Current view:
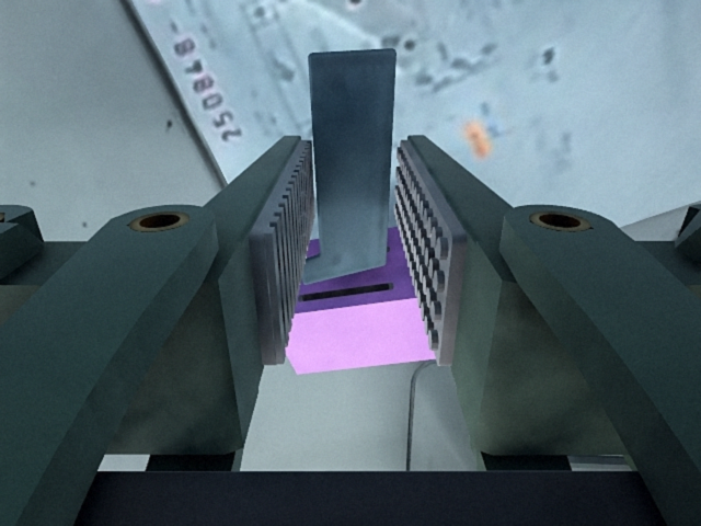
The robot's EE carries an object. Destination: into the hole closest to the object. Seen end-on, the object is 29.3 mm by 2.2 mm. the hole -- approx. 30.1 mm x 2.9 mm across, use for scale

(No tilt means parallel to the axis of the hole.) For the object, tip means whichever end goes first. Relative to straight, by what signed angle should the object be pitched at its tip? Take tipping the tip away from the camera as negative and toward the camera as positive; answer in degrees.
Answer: -10°
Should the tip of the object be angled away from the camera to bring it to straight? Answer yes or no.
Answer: yes
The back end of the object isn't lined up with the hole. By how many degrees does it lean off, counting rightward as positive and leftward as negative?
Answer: +16°
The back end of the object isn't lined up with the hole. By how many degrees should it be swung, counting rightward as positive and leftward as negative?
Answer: -16°
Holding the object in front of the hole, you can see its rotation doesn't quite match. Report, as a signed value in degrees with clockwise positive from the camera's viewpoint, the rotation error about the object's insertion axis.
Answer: -25 degrees
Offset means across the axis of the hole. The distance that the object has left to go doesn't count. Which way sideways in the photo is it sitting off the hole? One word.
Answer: right
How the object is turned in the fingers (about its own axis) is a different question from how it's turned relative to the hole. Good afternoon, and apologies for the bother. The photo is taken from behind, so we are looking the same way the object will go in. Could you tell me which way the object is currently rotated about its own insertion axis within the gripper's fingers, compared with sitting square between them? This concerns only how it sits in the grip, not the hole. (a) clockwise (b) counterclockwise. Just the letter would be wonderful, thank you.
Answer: b
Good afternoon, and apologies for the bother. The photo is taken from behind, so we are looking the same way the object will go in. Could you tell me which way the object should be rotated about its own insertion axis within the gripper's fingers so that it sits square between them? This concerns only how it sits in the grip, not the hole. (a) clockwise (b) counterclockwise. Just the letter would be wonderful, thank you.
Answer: a
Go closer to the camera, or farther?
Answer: Farther.
